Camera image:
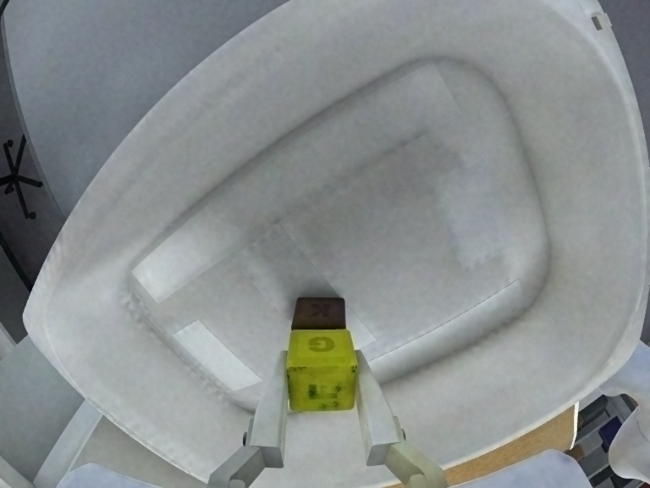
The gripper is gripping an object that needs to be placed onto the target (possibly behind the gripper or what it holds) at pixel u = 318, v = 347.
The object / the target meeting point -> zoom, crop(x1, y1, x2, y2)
crop(250, 290, 430, 470)
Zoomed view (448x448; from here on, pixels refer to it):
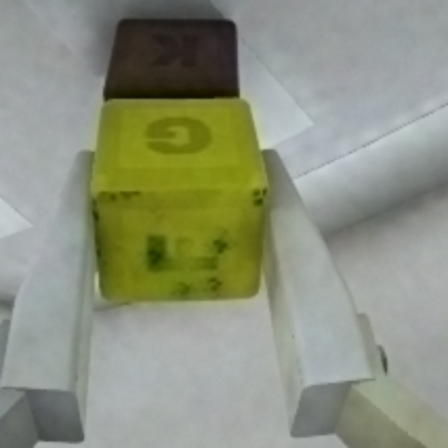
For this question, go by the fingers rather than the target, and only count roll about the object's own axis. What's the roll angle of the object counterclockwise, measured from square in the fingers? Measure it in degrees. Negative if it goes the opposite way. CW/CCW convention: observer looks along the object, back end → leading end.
1
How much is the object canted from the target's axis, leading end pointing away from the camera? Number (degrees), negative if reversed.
10
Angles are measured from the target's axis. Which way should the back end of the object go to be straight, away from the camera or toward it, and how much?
Away from the camera, 10 degrees.
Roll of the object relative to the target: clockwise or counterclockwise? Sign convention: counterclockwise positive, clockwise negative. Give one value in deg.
-1
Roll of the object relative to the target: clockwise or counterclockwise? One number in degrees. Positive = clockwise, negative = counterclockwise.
1
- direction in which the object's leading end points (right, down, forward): [-0.04, -0.24, 0.97]
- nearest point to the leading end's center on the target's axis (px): (169, 175)
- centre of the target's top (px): (171, 142)
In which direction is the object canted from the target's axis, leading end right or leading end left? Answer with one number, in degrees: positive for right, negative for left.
-4
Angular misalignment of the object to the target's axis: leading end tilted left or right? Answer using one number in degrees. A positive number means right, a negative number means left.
-4
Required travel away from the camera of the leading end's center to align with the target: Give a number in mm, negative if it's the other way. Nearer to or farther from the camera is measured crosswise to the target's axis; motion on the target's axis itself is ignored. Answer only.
7.8
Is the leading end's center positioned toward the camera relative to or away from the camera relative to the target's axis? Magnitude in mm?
toward, 7.8 mm
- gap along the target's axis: 12.6 mm
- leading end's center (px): (175, 155)
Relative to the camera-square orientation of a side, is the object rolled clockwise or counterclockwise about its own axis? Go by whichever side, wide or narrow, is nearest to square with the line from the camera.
clockwise
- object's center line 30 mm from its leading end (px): (179, 231)
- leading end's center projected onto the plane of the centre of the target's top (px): (177, 122)
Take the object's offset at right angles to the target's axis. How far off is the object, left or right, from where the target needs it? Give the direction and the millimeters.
1.3 mm right
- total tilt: 11 degrees
